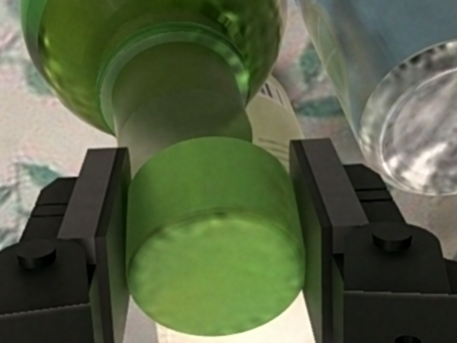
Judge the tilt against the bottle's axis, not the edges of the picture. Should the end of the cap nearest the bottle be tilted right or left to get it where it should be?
left
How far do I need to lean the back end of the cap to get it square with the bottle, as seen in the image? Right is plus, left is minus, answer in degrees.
6°
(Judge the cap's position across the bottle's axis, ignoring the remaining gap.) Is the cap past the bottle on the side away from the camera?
No
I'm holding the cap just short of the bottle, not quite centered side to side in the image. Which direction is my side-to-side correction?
Leftward.
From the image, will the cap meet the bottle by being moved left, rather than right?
Yes
